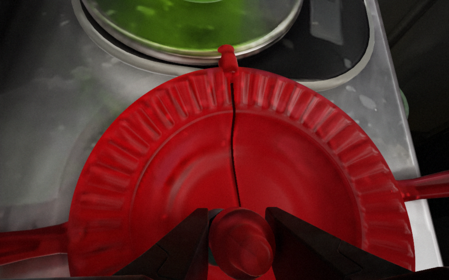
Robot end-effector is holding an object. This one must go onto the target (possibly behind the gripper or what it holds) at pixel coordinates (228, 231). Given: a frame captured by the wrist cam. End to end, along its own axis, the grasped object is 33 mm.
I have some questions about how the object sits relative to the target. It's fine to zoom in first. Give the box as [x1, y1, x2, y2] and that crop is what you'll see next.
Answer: [170, 160, 290, 280]
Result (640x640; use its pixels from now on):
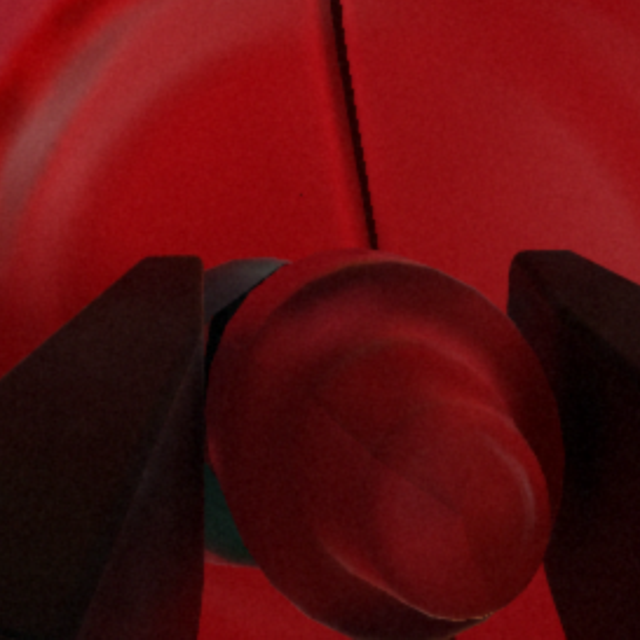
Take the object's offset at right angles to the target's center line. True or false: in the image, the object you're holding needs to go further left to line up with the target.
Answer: True
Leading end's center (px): [356, 412]
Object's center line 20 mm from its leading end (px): [396, 463]
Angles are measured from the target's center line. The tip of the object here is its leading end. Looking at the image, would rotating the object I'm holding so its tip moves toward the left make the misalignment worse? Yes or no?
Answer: No
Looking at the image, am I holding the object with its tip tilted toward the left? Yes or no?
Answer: No
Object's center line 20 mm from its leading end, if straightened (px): [425, 383]
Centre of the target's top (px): [314, 380]
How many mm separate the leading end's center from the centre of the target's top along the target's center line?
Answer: Unclear from nearly end-on: probably 0 to 12 mm. A side view would settle it.
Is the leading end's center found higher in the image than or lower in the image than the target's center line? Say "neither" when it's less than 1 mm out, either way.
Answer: Lower
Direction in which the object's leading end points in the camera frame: [-0.07, 0.19, 0.98]
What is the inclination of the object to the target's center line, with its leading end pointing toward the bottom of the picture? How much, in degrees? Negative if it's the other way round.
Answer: -12
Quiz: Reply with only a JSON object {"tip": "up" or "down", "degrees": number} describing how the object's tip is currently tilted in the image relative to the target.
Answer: {"tip": "up", "degrees": 12}
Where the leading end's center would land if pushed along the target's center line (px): [343, 417]
